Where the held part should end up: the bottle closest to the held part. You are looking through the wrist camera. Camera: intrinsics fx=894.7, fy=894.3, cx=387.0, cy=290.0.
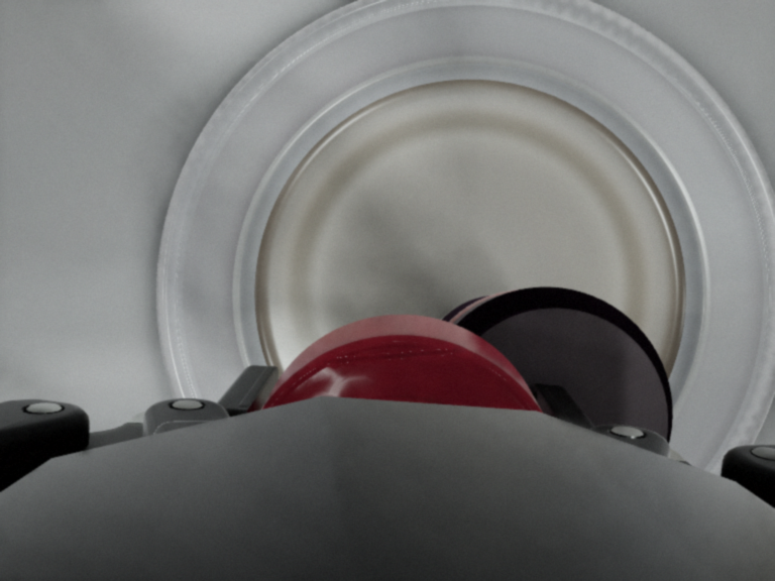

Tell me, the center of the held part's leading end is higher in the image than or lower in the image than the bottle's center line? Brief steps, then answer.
Leading end at [401, 457], bottle at [555, 420]
Gap along the axis ≈ 15.4 mm
Pushed straight on, it lands at [401, 443]
Its miss has a component of 23.8 px toward the bottom of the picture
Scale that way ≈ 5.34 px/mm
Offset = 23.8 / 5.34 = 4.5 mm
Final answer: lower
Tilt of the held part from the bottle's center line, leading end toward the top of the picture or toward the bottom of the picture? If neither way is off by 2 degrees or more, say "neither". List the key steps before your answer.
Leading end at [401, 457]
10 mm back along its center line: [400, 476]
If it were straight, that would be at [400, 468]
The difference has a component of 8.0 px toward the bottom of the picture
At about 6.27 px/mm, that's 8.0 / 6.27 = 1.3 mm
Its rear end leans asin(1.3 / 10) = 7° that way, so its leading end points toward the top of the picture
Final answer: up
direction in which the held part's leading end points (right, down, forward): [0.02, -0.11, 0.99]
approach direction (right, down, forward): [0.03, 0.01, 1.00]
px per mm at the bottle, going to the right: 5.4
